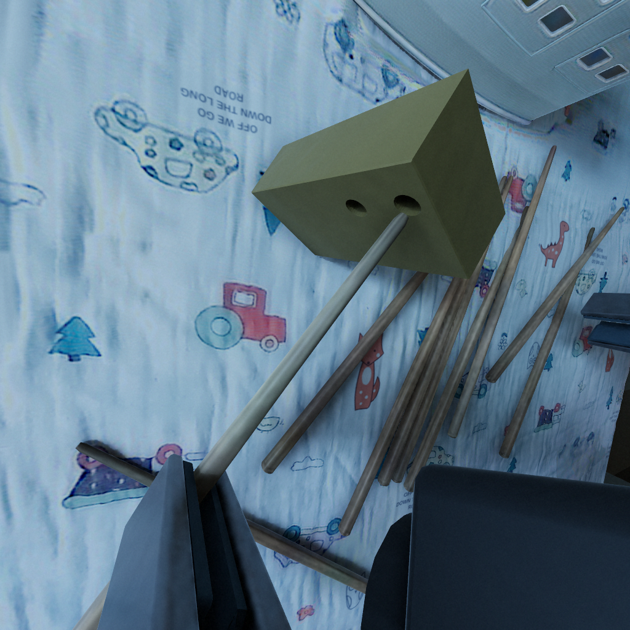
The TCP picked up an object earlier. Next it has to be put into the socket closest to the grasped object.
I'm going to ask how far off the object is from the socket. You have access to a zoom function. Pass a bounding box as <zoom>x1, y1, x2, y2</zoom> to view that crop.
<zoom>320, 160, 470, 310</zoom>
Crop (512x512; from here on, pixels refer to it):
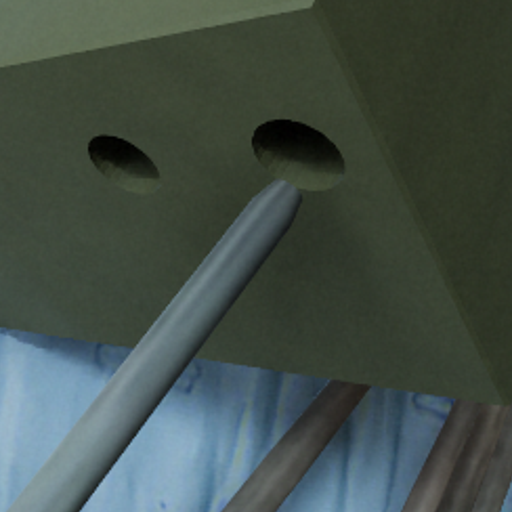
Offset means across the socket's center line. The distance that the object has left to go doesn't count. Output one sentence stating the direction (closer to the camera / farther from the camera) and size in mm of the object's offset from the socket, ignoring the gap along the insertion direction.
The object is 0.6 mm closer to the camera.
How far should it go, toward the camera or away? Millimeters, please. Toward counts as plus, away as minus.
-0.6 mm
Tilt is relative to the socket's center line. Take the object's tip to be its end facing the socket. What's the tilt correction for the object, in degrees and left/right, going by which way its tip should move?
6° left
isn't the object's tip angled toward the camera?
yes
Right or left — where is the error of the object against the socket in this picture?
Right
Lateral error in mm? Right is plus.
0.8 mm
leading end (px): (288, 190)
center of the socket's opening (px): (297, 156)
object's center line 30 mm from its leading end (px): (48, 505)
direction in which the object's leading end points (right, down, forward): [0.60, -0.79, -0.07]
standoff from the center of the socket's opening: 3.2 mm
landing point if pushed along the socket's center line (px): (308, 156)
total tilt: 12 degrees
